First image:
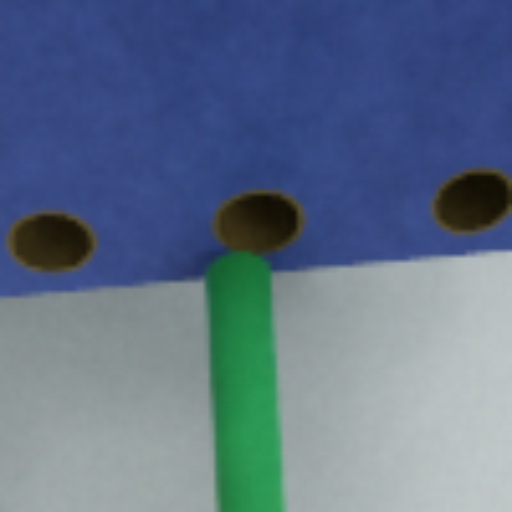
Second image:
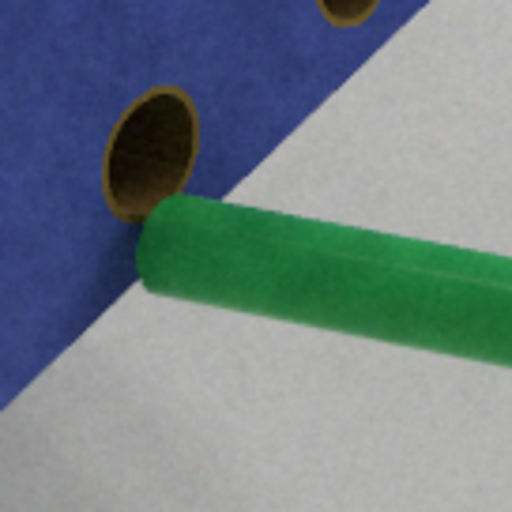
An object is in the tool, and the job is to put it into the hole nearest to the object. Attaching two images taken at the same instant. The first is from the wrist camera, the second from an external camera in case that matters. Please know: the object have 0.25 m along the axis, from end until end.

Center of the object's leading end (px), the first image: (237, 276)
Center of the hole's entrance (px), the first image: (258, 222)
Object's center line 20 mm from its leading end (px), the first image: (242, 397)
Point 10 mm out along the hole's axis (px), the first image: (258, 286)
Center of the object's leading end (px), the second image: (171, 245)
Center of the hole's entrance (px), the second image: (151, 154)
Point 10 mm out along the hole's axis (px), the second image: (254, 181)
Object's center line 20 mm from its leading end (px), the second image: (384, 290)
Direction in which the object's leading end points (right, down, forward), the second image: [-0.69, -0.14, 0.71]
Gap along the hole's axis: 2.5 mm
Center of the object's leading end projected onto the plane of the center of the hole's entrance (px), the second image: (146, 238)
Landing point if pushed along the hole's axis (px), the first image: (237, 260)

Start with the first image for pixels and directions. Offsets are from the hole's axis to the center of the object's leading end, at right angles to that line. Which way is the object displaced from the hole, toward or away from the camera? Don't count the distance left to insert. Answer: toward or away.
away

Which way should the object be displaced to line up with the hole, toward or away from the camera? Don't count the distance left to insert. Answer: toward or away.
toward

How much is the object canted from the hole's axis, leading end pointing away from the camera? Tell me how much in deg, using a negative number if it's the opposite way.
2

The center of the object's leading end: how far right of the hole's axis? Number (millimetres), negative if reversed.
-2.7

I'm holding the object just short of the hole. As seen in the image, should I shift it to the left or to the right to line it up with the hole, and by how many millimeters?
To the right, 2.7 mm

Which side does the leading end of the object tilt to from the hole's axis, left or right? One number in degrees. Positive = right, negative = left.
-1

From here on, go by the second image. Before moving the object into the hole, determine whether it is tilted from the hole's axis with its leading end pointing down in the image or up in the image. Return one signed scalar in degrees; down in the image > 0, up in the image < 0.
3

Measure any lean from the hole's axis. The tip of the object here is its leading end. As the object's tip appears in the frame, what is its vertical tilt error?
Tip tilted down
